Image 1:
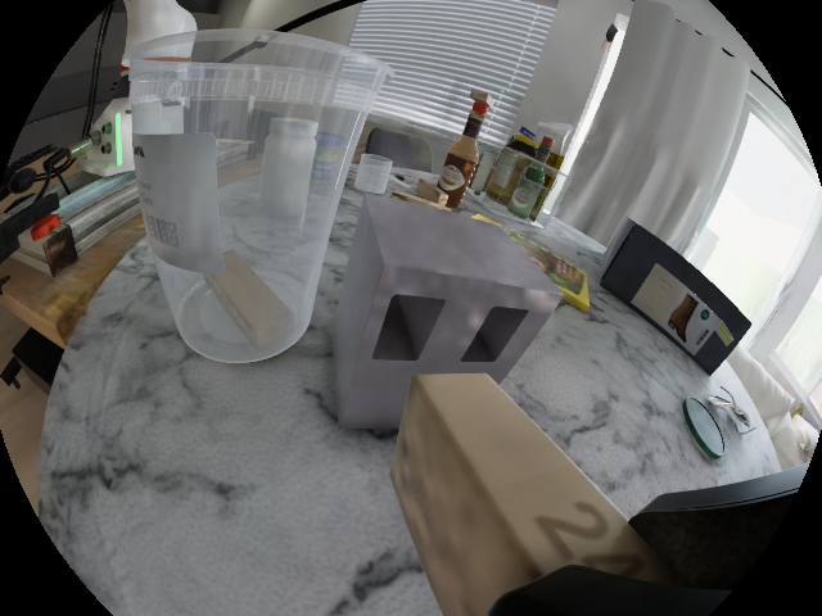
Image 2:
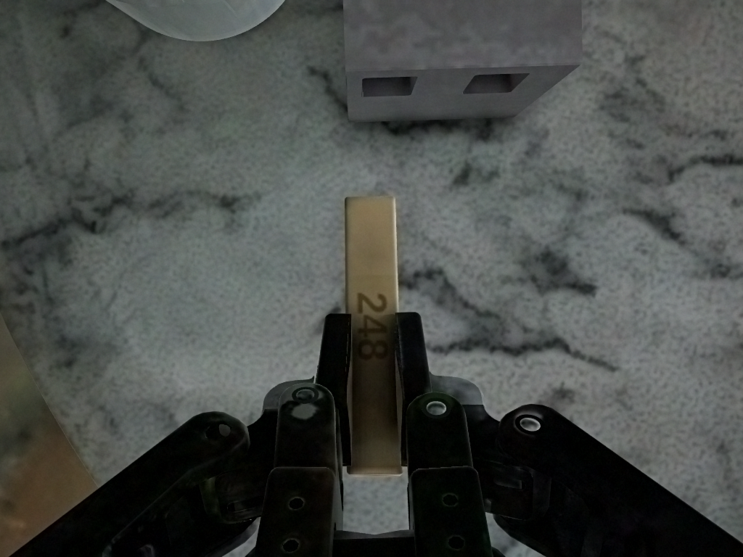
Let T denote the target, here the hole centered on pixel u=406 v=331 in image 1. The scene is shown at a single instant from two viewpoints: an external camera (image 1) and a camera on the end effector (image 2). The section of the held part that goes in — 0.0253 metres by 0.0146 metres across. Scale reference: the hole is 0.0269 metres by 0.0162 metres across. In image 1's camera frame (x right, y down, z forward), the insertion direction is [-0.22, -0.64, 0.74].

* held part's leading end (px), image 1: (434, 428)
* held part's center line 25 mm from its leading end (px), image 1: (498, 543)
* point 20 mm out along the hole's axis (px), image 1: (423, 384)
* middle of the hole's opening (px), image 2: (388, 87)
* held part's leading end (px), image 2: (370, 212)
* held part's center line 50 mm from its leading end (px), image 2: (372, 381)
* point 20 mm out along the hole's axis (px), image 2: (390, 152)
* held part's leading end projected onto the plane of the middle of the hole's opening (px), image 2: (366, 79)
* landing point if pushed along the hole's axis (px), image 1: (395, 297)
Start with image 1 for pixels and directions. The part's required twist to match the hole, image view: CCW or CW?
CW
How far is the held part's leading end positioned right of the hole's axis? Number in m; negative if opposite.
-0.0003
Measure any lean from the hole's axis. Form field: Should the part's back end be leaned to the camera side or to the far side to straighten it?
The back end should be leaned 18.6° to the far side.
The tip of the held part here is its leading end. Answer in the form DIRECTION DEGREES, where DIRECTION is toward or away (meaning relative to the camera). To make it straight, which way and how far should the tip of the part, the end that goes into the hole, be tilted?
toward 18.6
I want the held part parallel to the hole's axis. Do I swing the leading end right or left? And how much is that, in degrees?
right, 7.8°
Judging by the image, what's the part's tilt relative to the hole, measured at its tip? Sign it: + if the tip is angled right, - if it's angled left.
-7.8°
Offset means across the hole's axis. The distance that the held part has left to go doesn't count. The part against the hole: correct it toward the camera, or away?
away
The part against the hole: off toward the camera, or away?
toward the camera
